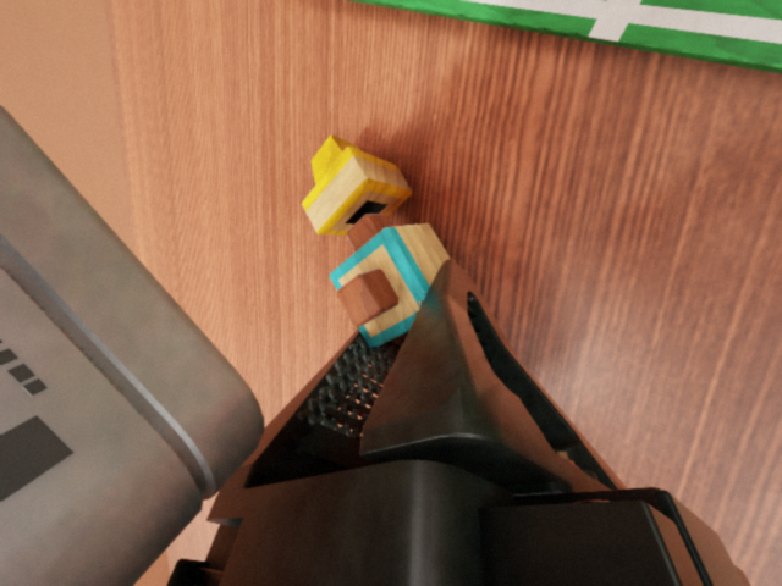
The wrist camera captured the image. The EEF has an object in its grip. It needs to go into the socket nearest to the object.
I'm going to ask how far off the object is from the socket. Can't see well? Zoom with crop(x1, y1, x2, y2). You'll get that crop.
crop(270, 180, 450, 360)
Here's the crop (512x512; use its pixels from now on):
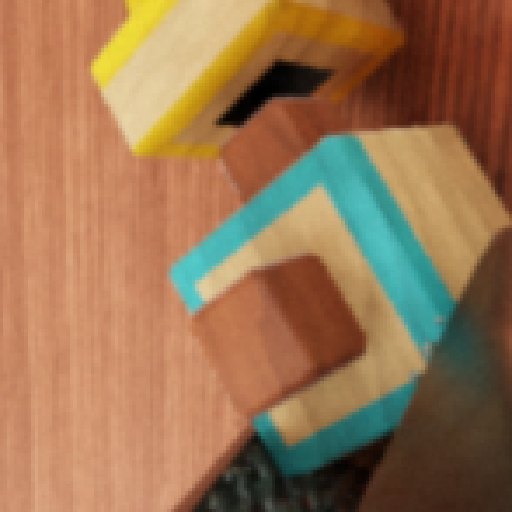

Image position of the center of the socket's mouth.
(276, 97)

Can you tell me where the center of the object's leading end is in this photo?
(270, 121)

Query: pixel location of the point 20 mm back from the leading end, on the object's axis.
(345, 249)

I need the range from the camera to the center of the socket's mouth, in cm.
12.4 cm

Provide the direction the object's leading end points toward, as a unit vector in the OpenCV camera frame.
[-0.50, -0.86, 0.07]

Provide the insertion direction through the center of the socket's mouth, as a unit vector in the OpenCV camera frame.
[-0.47, -0.87, 0.18]

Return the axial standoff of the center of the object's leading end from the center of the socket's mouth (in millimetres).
5.9 mm

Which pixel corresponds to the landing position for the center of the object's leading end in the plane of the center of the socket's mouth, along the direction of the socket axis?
(250, 85)

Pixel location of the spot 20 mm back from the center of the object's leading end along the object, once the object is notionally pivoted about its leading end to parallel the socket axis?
(340, 248)

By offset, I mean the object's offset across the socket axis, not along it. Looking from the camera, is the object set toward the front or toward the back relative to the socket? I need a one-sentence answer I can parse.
It is set toward the front.

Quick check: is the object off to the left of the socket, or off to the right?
It's off to the left.

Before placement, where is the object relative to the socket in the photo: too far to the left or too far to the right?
It's too far to the left.

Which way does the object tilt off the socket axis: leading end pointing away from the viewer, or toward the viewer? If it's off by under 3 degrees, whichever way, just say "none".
Toward

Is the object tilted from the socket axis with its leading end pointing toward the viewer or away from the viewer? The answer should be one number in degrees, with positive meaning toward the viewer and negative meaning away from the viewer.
+6

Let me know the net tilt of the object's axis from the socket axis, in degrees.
6 degrees
